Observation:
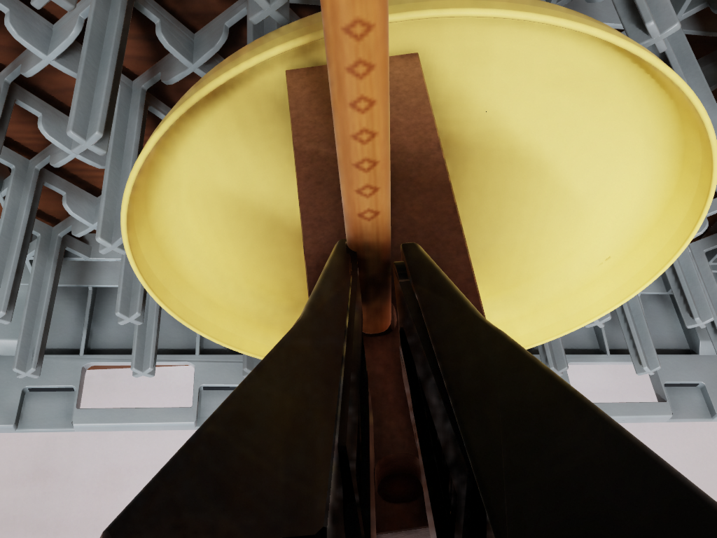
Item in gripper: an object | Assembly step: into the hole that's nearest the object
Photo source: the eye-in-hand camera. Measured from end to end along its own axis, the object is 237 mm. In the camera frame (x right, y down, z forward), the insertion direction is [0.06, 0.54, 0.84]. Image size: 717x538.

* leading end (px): (373, 320)
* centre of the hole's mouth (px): (374, 317)
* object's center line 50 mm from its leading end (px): (363, 151)
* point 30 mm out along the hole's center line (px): (367, 232)
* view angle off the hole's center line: 29°
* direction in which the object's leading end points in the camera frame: [0.05, 0.54, 0.84]
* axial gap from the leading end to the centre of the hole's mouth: 3.1 mm
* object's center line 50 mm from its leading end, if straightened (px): (357, 152)
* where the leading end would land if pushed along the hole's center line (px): (374, 327)

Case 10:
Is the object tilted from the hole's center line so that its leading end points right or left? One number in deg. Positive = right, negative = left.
-1

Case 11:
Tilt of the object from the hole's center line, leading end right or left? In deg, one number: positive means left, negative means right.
1

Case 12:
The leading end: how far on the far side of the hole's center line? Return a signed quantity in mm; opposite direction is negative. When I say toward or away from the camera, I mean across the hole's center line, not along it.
-2.5
